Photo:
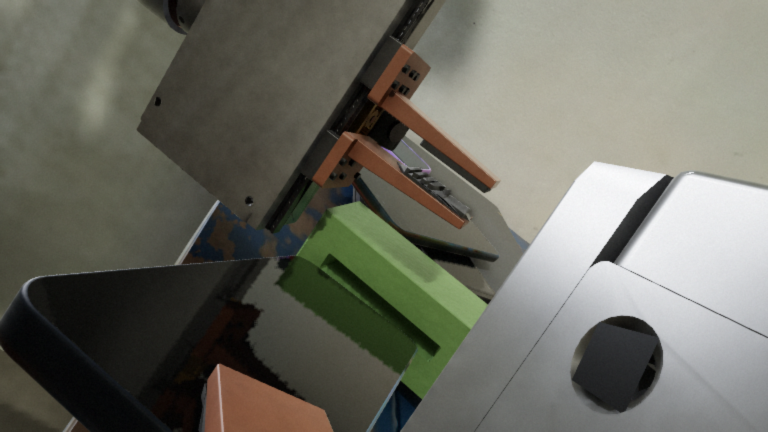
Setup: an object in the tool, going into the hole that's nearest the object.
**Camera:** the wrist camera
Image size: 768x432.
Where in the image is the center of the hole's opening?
[378, 306]
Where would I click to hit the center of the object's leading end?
[354, 307]
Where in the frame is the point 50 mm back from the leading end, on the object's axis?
[323, 322]
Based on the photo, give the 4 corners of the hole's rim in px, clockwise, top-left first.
[329, 252], [441, 347], [428, 363], [318, 268]
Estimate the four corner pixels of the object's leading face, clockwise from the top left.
[310, 260], [411, 338], [399, 355], [299, 277]
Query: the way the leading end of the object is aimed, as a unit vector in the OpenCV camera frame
[0.19, 0.05, 0.98]
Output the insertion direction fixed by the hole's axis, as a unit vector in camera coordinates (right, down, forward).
[0.34, -0.12, 0.93]
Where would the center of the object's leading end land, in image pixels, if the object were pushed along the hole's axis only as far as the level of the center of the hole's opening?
[365, 299]
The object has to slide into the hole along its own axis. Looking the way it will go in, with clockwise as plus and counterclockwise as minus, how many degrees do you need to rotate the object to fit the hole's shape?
+3°
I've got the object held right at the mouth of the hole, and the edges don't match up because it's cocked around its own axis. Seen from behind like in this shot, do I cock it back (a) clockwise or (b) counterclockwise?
a
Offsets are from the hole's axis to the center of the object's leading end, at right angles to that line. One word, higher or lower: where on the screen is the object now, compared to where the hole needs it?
higher
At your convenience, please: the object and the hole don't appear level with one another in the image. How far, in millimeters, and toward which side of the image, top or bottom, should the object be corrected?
Toward the bottom, 3.3 mm
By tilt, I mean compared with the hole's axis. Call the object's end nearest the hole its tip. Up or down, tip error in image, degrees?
Down 10°
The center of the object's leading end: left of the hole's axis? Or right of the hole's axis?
Left
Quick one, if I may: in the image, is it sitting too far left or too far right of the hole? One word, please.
left
